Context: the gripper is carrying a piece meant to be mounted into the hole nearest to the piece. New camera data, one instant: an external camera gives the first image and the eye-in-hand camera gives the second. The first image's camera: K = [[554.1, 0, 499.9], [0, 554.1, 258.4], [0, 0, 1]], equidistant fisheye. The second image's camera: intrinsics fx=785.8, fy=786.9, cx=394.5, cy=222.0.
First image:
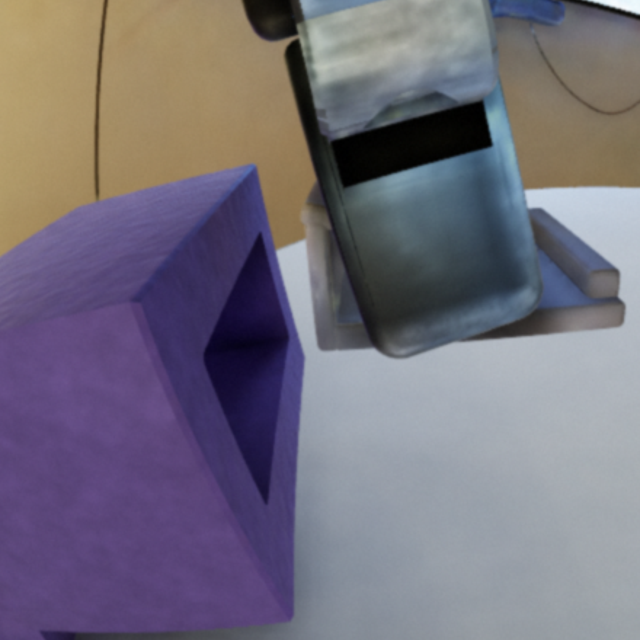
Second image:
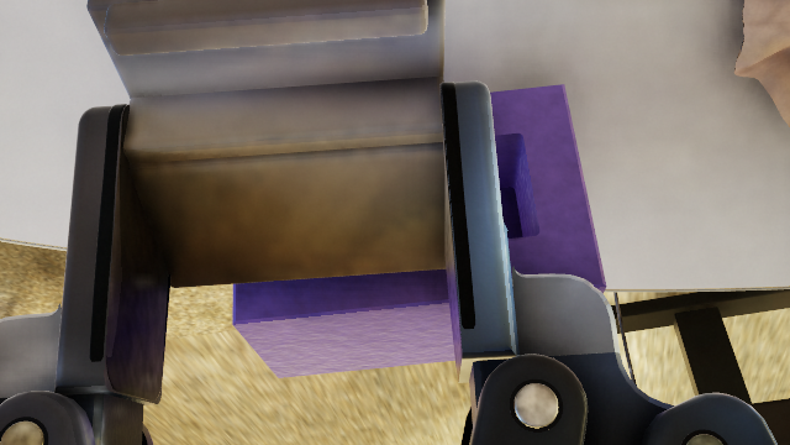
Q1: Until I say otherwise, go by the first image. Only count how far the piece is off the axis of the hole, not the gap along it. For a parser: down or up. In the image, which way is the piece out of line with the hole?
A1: up
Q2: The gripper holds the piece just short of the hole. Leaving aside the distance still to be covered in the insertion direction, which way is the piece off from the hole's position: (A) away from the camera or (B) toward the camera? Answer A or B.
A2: A
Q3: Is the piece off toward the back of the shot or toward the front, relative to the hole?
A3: Toward the back
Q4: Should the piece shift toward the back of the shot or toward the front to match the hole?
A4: Toward the front
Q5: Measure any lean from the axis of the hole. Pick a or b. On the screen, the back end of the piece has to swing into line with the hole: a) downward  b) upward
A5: b
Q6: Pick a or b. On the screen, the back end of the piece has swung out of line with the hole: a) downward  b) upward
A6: a
